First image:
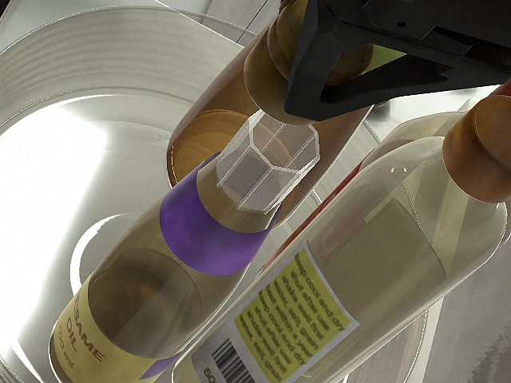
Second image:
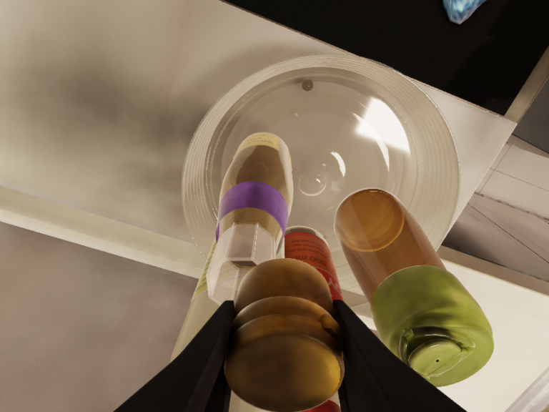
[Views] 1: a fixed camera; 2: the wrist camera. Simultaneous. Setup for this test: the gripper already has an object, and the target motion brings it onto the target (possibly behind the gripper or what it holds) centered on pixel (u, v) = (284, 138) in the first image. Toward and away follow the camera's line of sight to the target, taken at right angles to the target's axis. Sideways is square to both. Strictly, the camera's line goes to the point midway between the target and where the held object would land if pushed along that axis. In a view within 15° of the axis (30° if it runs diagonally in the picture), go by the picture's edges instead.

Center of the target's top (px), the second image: (240, 286)
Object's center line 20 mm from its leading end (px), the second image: (283, 338)
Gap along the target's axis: 7.9 mm
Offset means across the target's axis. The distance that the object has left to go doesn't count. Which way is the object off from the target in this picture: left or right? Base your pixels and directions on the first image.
left
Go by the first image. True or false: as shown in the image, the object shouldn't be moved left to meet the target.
True
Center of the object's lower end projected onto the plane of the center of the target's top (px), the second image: (283, 282)
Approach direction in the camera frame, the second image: [0.02, -0.40, 0.92]
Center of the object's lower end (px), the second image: (283, 295)
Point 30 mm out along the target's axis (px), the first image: (323, 93)
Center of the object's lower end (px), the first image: (287, 84)
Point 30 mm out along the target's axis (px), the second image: (229, 347)
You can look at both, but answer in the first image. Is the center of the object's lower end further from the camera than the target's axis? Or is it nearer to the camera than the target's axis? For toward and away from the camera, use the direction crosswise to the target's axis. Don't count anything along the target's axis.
Further
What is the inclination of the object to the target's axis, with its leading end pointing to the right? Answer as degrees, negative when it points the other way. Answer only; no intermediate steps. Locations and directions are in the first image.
-1
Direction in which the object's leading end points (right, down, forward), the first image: [-0.41, 0.46, 0.79]
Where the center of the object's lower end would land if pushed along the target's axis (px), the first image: (277, 96)
